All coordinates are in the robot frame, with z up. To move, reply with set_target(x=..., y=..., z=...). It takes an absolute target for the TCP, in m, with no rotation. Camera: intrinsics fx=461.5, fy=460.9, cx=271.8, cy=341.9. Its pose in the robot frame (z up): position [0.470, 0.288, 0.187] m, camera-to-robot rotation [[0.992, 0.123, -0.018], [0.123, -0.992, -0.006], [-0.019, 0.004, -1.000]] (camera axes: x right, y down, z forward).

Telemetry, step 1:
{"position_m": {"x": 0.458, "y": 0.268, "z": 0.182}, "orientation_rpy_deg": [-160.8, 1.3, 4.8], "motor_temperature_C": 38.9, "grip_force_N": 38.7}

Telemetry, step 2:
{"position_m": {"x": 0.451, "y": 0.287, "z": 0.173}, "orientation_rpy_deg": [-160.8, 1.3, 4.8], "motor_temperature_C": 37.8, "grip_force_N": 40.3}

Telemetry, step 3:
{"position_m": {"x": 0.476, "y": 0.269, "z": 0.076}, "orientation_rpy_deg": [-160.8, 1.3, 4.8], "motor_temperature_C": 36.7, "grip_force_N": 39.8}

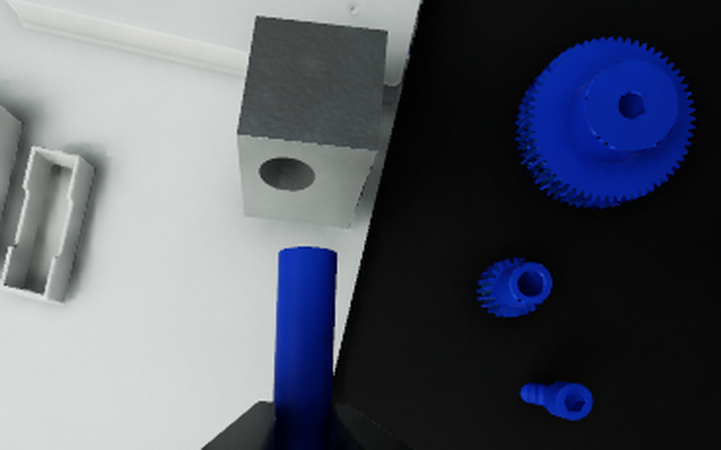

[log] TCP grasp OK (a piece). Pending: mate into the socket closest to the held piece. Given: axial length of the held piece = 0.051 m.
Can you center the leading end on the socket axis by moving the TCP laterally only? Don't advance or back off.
set_target(x=0.468, y=0.264, z=0.055)
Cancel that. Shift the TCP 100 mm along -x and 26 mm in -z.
set_target(x=0.376, y=0.269, z=0.050)
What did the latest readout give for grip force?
39.8 N
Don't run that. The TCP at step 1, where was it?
{"x": 0.458, "y": 0.268, "z": 0.182}
